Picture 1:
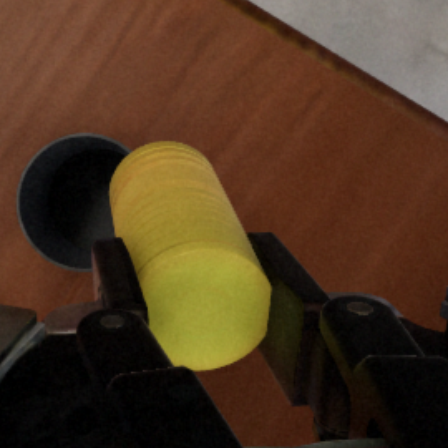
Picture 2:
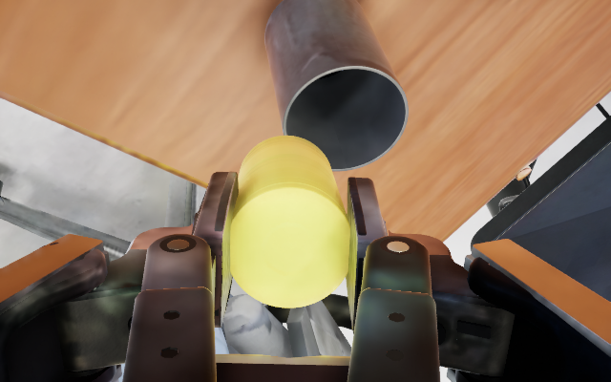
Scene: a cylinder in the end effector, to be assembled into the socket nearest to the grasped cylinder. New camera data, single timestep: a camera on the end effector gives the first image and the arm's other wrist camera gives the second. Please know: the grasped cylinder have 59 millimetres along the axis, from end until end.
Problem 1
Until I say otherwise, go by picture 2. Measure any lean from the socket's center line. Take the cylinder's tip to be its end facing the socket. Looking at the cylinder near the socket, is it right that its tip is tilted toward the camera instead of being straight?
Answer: No
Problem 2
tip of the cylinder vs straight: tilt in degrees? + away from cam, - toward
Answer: +26°
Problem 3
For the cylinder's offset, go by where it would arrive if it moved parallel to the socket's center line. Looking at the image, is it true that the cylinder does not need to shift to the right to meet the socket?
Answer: No
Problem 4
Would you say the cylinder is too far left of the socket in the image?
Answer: Yes
